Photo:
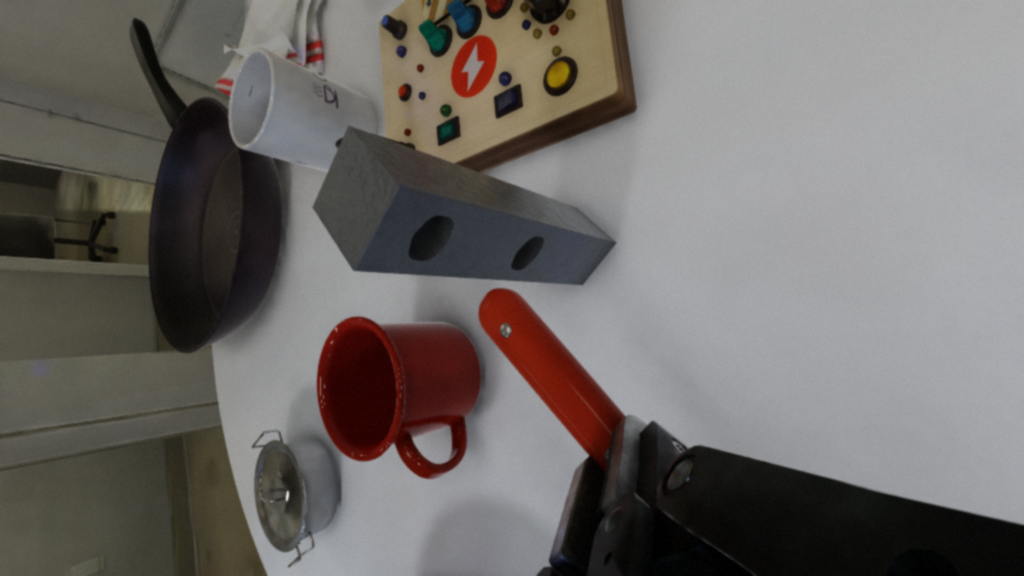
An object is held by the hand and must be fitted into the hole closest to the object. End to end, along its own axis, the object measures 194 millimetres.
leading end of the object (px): (487, 295)
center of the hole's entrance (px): (431, 239)
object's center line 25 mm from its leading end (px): (530, 345)
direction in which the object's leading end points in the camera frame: [-0.60, -0.65, 0.47]

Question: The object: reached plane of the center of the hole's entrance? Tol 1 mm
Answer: no
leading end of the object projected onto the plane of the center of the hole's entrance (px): (449, 250)

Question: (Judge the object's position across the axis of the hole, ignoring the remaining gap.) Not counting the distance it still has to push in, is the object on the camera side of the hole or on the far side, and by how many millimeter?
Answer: On the far side, 12.4 mm.
